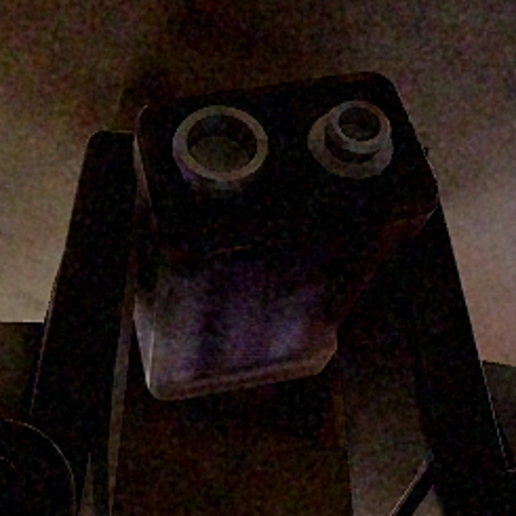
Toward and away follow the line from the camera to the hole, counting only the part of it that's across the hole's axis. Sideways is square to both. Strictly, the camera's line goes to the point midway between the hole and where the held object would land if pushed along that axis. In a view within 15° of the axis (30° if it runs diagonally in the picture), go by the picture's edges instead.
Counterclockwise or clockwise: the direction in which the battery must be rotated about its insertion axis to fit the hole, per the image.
clockwise
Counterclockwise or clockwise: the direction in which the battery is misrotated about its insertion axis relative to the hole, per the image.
counterclockwise
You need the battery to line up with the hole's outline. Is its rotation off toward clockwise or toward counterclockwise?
It's off toward counterclockwise.
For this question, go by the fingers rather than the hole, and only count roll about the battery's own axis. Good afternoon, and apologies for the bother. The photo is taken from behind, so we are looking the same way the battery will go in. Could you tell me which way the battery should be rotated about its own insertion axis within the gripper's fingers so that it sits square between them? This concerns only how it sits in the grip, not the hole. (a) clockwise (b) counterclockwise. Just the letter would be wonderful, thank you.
a
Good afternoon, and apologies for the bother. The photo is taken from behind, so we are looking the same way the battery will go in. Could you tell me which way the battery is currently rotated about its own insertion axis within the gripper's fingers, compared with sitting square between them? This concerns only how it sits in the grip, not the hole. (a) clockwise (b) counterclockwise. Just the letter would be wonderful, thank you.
b
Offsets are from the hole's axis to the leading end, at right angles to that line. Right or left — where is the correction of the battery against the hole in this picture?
Right
